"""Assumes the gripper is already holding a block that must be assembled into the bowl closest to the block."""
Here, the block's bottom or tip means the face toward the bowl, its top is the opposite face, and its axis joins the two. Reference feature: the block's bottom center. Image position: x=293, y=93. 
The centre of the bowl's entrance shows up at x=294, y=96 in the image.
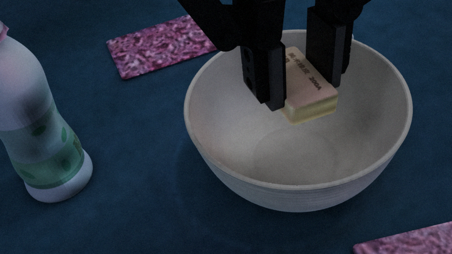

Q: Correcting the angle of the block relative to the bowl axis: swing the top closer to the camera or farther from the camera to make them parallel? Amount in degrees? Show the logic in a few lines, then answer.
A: Bottom at x=293, y=93
10 mm back along its center line: x=294, y=79
If it were straight, that would be at x=293, y=79
The difference has a component of 0.2 px farther from the camera
At about 1.35 px/mm, that's 0.2 / 1.35 = 0.1 mm
Its top leans asin(0.1 / 10) = 1° that way, so its bottom points closer to the camera
Final answer: Closer, 1°
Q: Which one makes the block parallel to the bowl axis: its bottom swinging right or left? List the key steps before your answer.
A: Bottom at x=293, y=93
10 mm back along its center line: x=294, y=79
If it were straight, that would be at x=293, y=79
The difference has a component of 1.0 px right
At about 2.03 px/mm, that's 1.0 / 2.03 = 0.5 mm
Its top leans asin(0.5 / 10) = 3° that way, so its bottom points left
Final answer: Right
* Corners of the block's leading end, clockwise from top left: x=252, y=76, x=294, y=62, x=337, y=112, x=292, y=129
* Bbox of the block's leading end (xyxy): [252, 62, 337, 129]
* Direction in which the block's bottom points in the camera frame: [0.05, 0.68, 0.73]
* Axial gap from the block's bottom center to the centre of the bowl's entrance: 2.4 mm
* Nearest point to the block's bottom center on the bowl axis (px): x=294, y=93
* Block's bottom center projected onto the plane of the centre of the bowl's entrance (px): x=293, y=97
